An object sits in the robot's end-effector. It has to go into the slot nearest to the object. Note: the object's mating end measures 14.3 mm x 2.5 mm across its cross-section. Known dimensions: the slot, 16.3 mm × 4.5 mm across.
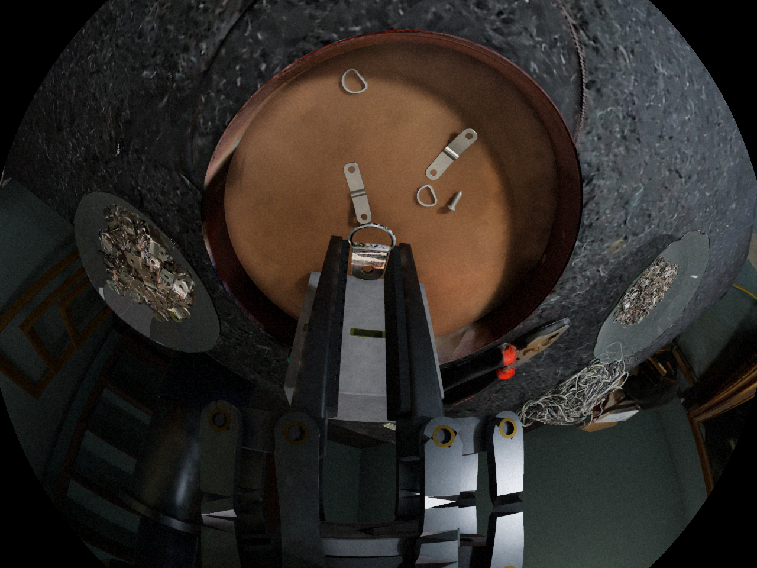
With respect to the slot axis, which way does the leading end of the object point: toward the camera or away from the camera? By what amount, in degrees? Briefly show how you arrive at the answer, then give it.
Leading end at (365, 279)
30 mm back along its center line: (374, 224)
If it were straight, that would be at (375, 219)
The difference has a component of 4.7 px toward the camera
At about 1.27 px/mm, that's 4.7 / 1.27 = 3.7 mm
Its back end leans asin(3.7 / 30) = 7° that way, so its leading end points away from the camera
So: away, 7 degrees
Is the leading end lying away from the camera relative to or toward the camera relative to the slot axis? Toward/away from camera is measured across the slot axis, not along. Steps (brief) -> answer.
Leading end at (365, 279), slot at (367, 333)
Gap along the axis ≈ 41.8 mm
Pushed straight in, it lands at (357, 337)
Its miss has a component of 5.6 px toward the camera
Scale that way ≈ 1.42 px/mm
Offset = 5.6 / 1.42 = 3.9 mm
So: toward
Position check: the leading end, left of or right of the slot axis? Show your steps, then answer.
Leading end at (365, 279), slot at (367, 333)
Gap along the axis ≈ 41.8 mm
Pushed straight in, it lands at (357, 337)
Its miss has a component of 9.8 px left
Scale that way ≈ 1.81 px/mm
Offset = 9.8 / 1.81 = 5.4 mm
So: left
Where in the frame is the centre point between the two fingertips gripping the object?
(368, 262)
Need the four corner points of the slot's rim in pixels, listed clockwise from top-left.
(353, 328), (382, 331), (382, 337), (353, 335)
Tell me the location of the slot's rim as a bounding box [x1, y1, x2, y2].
[353, 328, 382, 337]
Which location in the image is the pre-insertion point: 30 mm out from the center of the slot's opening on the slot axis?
(375, 295)
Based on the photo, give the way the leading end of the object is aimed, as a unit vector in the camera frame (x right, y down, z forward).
[-0.14, 0.66, 0.74]
